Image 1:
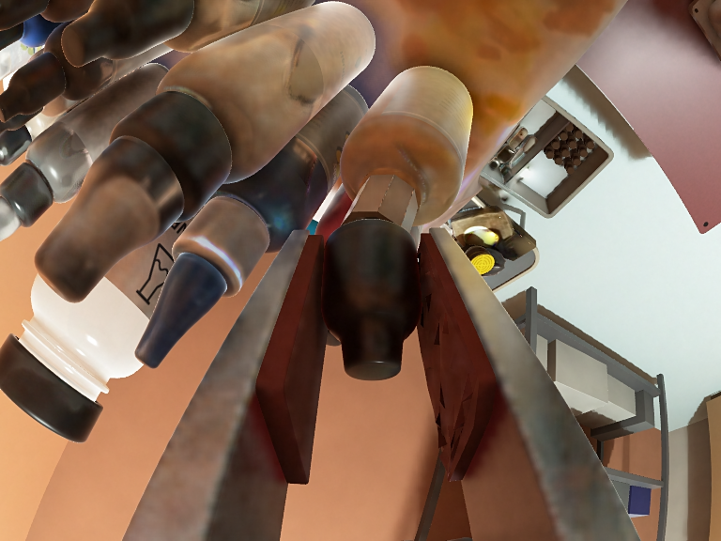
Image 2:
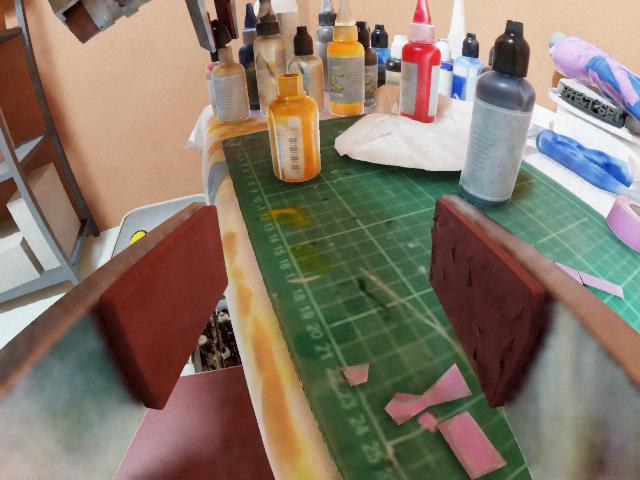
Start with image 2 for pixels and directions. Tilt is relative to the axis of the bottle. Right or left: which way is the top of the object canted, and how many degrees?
Left, 17 degrees
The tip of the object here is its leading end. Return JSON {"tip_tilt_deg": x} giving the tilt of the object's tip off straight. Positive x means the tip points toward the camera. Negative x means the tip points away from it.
{"tip_tilt_deg": -6}
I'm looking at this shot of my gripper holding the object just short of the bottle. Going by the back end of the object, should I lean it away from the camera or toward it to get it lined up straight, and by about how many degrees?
Away from the camera, 6°
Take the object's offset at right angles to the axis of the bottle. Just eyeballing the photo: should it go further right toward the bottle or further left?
It should go further right.
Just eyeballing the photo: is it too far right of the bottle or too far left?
It's too far left.
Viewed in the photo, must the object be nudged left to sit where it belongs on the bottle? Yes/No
No
